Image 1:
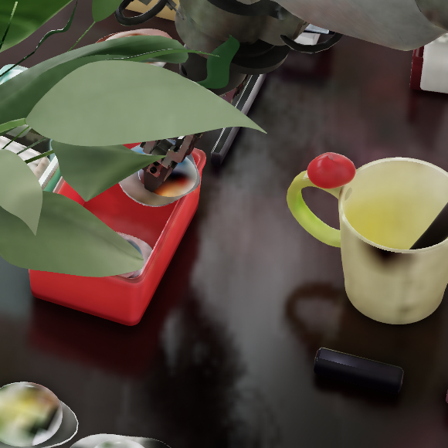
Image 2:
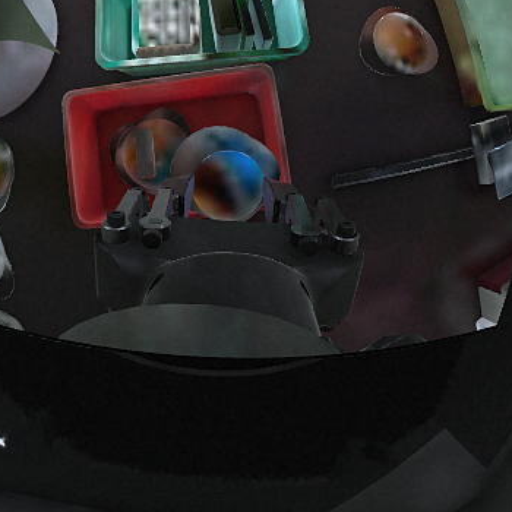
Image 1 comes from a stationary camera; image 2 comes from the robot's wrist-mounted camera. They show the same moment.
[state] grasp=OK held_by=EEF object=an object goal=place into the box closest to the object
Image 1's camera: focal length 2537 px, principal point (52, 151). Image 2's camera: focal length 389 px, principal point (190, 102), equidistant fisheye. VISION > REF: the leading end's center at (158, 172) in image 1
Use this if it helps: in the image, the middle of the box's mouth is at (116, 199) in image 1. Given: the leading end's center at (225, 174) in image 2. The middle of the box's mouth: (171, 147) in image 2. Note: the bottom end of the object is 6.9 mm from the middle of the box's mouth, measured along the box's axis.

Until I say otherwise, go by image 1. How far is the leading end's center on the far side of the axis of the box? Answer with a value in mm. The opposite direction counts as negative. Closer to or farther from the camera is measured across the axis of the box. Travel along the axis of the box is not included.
22.0

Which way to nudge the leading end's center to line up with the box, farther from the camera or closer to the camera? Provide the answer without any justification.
Closer

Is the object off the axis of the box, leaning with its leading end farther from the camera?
Yes

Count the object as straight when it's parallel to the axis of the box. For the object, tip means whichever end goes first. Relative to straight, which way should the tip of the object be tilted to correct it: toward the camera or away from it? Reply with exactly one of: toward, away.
toward

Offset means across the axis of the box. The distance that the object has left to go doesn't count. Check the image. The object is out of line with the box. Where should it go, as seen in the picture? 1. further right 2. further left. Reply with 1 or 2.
2

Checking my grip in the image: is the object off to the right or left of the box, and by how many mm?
Right, 31.6 mm

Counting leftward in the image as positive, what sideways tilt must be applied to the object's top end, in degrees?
6°

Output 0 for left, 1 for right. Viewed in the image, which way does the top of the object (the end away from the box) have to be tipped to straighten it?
0
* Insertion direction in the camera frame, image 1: [0.01, 0.70, 0.72]
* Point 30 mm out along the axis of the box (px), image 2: (165, 144)
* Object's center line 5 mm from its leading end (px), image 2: (225, 176)
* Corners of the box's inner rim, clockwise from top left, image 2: (65, 95), (268, 67), (288, 201), (77, 224)
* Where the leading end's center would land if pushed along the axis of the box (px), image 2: (224, 174)
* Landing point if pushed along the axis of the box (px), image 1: (158, 178)

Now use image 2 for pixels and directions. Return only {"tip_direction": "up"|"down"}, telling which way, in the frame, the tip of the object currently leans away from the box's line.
{"tip_direction": "up"}

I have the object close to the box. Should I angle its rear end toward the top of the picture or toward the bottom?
Top

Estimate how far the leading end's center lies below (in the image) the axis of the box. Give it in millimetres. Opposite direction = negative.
17.8

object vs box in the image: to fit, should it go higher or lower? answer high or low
high
